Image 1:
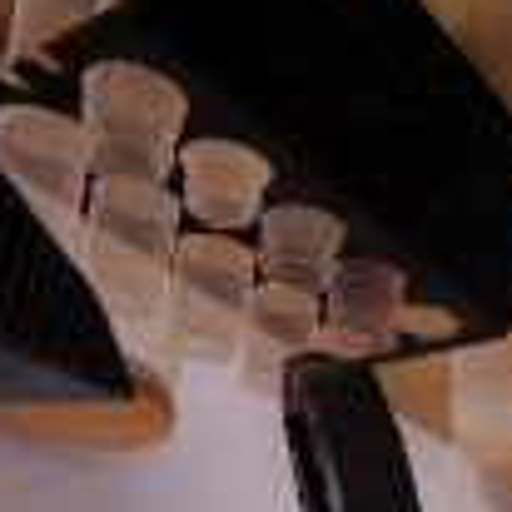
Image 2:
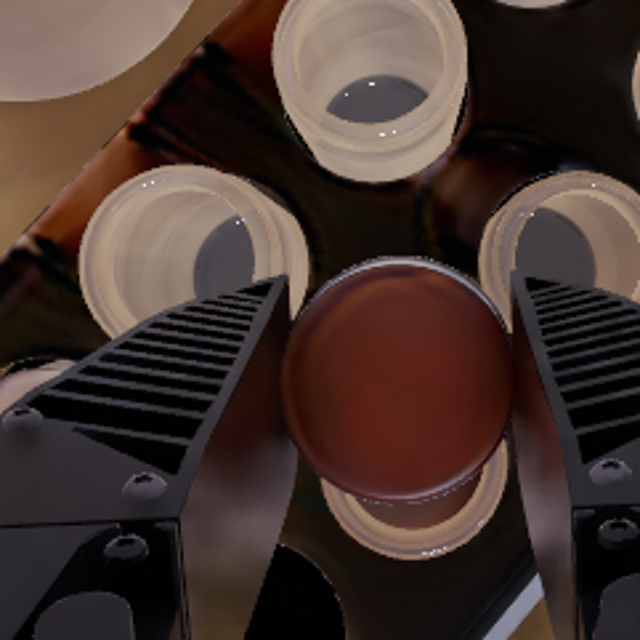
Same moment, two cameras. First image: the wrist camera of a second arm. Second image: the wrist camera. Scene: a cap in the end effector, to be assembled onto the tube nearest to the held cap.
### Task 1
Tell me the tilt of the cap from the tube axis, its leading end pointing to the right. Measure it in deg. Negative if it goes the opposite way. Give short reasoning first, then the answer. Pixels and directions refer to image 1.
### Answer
Leading end at (320, 368)
10 mm back along its center line: (319, 392)
If it were straight, that would be at (318, 392)
The difference has a component of 1.5 px to the right
At about 2.63 px/mm, that's 1.5 / 2.63 = 0.6 mm
Its back end leans asin(0.6 / 10) = 3° that way, so its leading end points to the left
Answer: -3
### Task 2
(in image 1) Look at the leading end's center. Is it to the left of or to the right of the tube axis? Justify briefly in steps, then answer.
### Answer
Leading end at (320, 368), tube at (360, 341)
Gap along the axis ≈ 13.6 mm
Pushed straight on, it lands at (324, 336)
Its miss has a component of 36.8 px to the left
Scale that way ≈ 2.58 px/mm
Offset = 36.8 / 2.58 = 14.3 mm
Answer: left
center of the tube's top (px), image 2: (414, 466)
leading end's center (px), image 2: (400, 371)
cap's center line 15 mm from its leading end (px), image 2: (398, 384)
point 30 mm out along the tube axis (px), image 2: (415, 495)
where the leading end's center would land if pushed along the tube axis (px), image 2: (401, 366)
